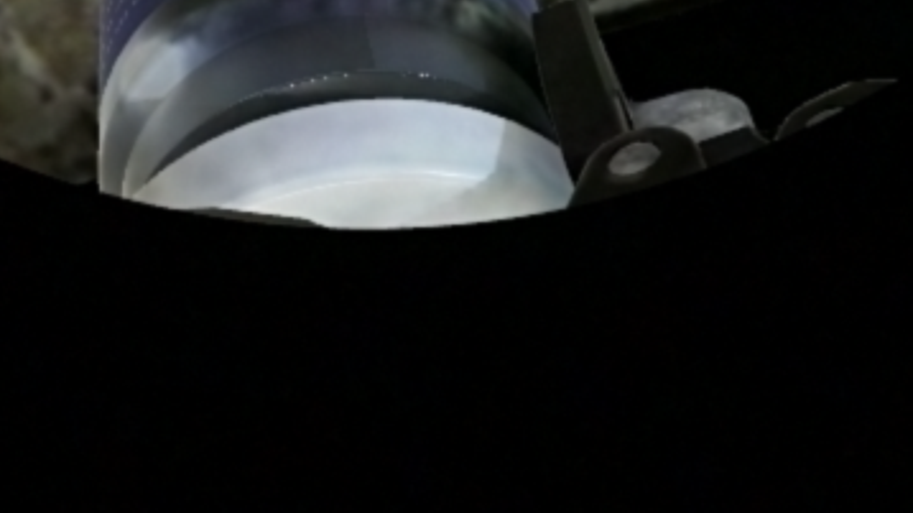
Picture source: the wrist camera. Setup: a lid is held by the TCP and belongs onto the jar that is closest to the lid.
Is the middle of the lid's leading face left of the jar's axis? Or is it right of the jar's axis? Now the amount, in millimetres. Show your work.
Leading end at (357, 299), jar at (354, 261)
Gap along the axis ≈ 6.3 mm
Pushed straight on, it lands at (351, 265)
Its miss has a component of 2.9 px left
Scale that way ≈ 7.84 px/mm
Offset = 2.9 / 7.84 = 0.4 mm
=> 0.4 mm left

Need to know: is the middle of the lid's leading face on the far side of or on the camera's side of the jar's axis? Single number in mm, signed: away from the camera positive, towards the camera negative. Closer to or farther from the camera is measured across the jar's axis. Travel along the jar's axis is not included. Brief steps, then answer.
Leading end at (357, 299), jar at (354, 261)
Gap along the axis ≈ 6.3 mm
Pushed straight on, it lands at (351, 265)
Its miss has a component of 3.3 px away from the camera
Scale that way ≈ 5.73 px/mm
Offset = 3.3 / 5.73 = 0.6 mm
=> +0.6

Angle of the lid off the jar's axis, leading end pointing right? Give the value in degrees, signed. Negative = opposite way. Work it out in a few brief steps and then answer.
Leading end at (357, 299)
10 mm back along its center line: (367, 361)
If it were straight, that would be at (367, 357)
The difference has a component of 1.1 px left
At about 8.34 px/mm, that's 1.1 / 8.34 = 0.1 mm
Its rear end leans asin(0.1 / 10) = 1° that way, so its leading end points right
=> +1

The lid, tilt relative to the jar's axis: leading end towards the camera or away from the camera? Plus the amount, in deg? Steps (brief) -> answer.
If it were straight, the lid would be seen about 45° from end-on
It's seen about 49° from end-on
Its rear end leans 49 - 45 = 4° away from the camera, so its leading end points towards the camera
=> 4° towards
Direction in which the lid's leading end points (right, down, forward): [-0.11, -0.73, 0.67]
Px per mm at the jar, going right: 7.8
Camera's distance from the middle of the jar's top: 18.7 cm
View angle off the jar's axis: 43°
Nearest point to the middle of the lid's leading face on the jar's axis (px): (360, 295)
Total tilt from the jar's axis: 4°
